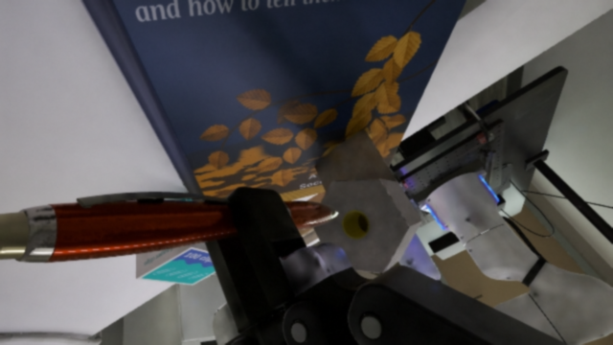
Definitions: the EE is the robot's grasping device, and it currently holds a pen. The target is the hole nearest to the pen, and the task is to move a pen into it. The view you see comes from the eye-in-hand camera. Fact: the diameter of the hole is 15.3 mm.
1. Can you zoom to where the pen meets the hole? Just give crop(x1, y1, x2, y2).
crop(300, 170, 400, 270)
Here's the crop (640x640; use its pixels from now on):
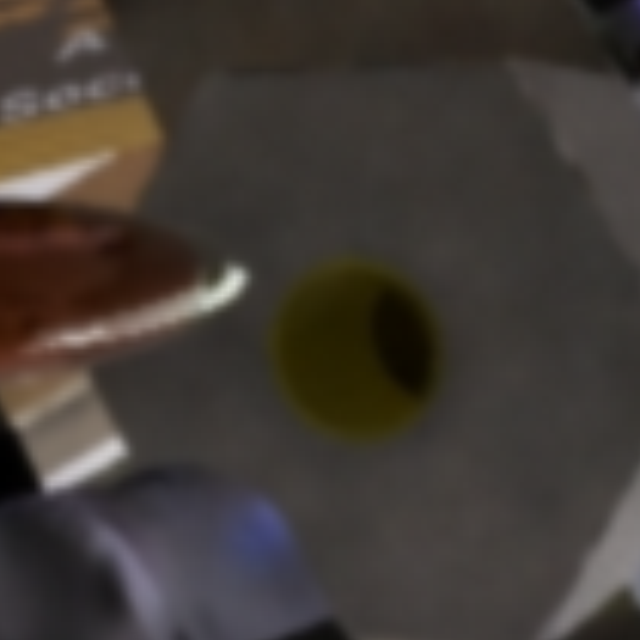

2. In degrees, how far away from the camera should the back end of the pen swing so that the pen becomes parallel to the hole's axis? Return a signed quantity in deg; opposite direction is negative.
-0.5

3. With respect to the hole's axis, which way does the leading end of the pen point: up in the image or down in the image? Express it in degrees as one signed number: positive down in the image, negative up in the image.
1.2

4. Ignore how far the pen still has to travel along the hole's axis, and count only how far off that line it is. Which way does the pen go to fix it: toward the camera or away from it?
Toward the camera, 4.6 mm.

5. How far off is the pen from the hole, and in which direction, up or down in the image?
8.6 mm up

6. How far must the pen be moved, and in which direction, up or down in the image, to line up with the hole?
8.6 mm down

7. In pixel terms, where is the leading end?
[228, 274]

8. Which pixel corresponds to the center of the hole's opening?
[354, 350]

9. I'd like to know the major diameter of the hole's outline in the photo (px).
166 px

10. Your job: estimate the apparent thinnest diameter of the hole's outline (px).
152 px

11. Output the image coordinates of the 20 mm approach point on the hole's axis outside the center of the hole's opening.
[269, 370]

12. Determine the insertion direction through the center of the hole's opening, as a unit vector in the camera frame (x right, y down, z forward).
[0.51, 0.07, 0.86]

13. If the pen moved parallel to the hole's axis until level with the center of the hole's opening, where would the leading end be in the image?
[292, 266]

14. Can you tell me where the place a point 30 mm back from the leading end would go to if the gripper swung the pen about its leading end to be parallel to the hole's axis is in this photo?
[60, 293]

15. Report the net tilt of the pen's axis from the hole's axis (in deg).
1.3°
